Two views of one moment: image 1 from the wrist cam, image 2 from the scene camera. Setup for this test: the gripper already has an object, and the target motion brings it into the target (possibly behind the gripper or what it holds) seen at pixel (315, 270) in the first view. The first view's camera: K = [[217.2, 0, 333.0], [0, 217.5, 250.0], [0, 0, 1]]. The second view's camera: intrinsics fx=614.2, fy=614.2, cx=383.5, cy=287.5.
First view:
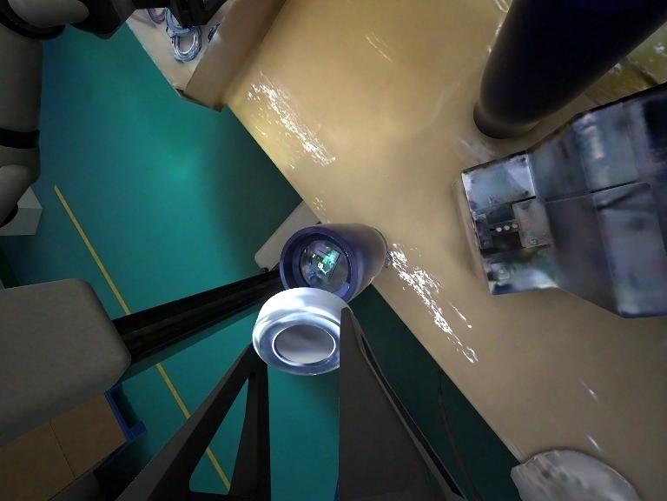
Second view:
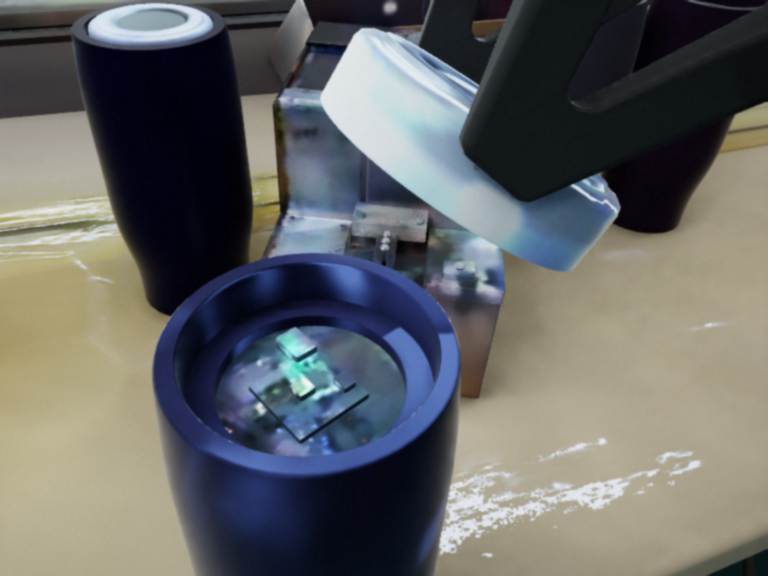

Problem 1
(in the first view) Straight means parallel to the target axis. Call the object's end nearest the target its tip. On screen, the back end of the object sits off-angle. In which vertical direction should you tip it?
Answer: Up
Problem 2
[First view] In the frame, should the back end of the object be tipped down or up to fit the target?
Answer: up
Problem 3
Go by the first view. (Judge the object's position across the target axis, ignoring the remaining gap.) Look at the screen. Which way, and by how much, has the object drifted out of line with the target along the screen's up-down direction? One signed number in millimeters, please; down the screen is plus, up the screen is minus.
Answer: +25 mm
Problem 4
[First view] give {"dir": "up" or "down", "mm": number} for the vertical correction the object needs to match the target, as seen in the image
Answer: {"dir": "up", "mm": 25}
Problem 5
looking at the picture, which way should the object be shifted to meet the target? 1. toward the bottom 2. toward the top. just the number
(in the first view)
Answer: 2
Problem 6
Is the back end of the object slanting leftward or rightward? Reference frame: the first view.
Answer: It slants rightward.
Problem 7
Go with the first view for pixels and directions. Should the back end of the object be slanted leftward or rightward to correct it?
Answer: It should be slanted leftward.
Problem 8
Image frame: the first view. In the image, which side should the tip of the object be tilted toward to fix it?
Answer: Right
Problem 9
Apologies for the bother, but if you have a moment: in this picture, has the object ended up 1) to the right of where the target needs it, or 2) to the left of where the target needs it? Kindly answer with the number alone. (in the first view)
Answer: 1
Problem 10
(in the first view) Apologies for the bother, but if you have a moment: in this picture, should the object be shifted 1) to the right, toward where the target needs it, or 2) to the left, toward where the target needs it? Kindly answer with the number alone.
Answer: 2
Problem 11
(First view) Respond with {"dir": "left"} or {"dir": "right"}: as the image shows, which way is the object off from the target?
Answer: {"dir": "right"}
